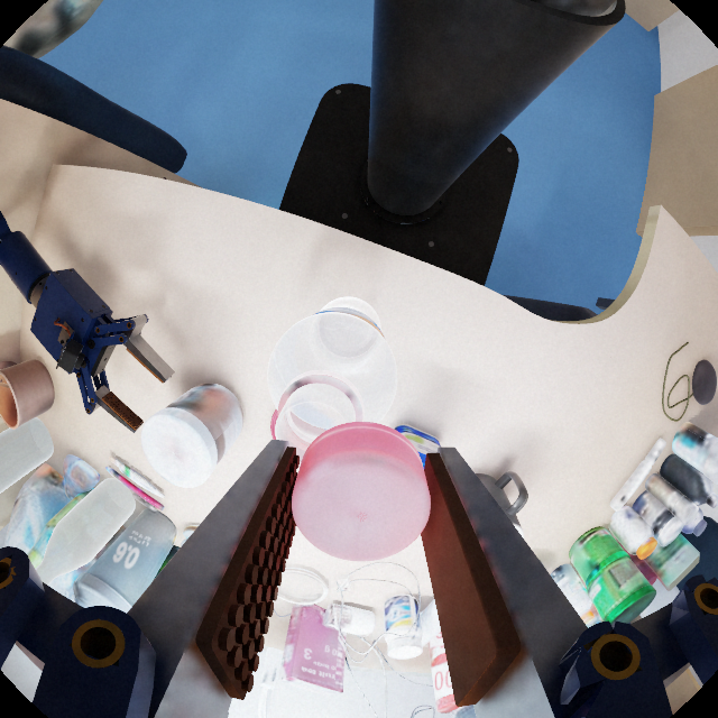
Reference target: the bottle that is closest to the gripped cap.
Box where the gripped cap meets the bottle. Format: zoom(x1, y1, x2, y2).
zoom(190, 330, 460, 600)
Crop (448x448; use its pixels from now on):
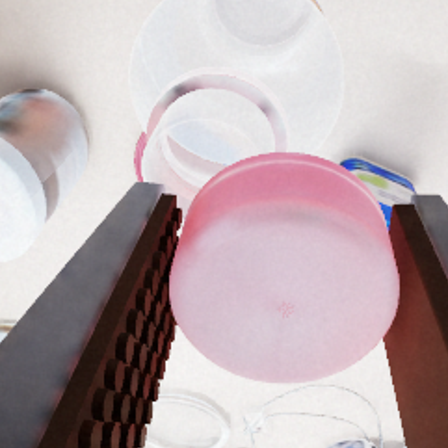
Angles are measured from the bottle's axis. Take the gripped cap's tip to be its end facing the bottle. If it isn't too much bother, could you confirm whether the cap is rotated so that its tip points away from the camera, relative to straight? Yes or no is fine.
Yes
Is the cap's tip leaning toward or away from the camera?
It's leaning away from the camera.
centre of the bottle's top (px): (205, 174)
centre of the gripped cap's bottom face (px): (284, 245)
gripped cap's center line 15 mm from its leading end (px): (284, 301)
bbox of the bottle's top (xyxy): [141, 112, 272, 230]
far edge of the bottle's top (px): (198, 229)
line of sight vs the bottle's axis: 28 degrees
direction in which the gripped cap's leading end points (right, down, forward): [0.01, -0.16, 0.99]
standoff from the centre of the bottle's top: 23.8 mm
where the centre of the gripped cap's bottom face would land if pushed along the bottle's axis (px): (285, 176)
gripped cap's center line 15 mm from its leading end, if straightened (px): (283, 307)
